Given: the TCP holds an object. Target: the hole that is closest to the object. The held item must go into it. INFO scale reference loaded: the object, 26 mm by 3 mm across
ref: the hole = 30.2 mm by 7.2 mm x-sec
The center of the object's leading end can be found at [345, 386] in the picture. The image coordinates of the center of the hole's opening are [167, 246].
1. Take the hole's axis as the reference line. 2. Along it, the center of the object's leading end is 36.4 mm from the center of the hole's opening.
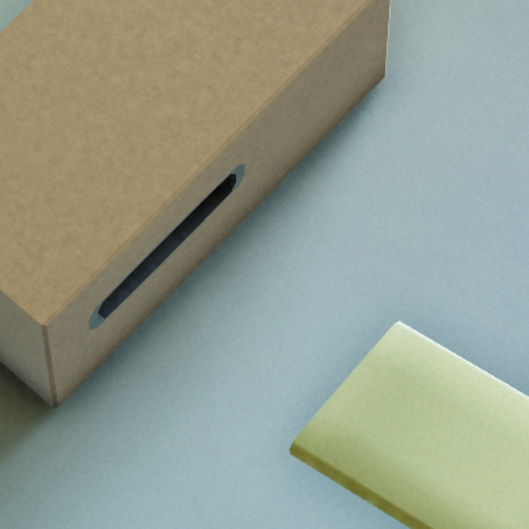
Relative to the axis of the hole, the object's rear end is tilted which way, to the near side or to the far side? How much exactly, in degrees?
Near side, 9°
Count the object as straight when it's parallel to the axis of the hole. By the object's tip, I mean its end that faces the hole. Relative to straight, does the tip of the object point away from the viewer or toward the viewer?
away
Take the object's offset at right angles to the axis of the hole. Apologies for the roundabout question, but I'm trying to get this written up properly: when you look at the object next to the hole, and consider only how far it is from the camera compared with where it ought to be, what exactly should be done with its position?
Move it farther from the camera
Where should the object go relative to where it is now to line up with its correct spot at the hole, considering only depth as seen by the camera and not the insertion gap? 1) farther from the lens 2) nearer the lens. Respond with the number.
1
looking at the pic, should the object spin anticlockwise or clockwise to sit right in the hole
anticlockwise
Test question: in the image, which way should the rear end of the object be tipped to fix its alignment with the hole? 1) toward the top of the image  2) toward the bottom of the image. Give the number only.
2
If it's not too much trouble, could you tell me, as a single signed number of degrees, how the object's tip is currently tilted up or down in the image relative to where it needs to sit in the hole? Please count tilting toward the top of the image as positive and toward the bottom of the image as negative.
-8°
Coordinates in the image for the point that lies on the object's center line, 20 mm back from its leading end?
[460, 456]
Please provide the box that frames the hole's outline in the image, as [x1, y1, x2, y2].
[97, 167, 236, 325]
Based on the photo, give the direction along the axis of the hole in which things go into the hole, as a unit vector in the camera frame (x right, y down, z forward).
[-0.72, -0.59, 0.35]
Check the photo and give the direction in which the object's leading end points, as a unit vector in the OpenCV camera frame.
[-0.76, -0.43, 0.49]
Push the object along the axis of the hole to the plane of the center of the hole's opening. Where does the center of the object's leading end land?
[156, 228]
